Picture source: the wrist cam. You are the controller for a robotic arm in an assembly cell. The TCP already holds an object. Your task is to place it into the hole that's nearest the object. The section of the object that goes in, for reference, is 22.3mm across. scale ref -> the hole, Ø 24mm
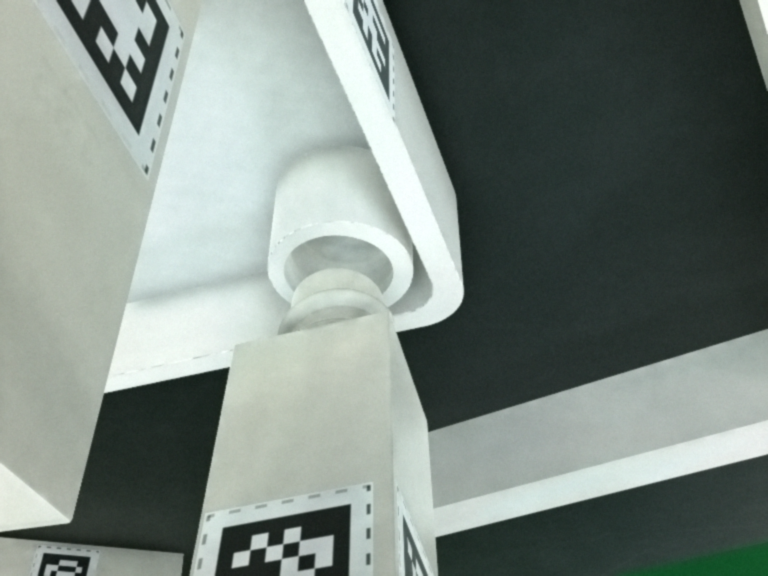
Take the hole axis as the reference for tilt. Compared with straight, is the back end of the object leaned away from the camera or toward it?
Toward the camera
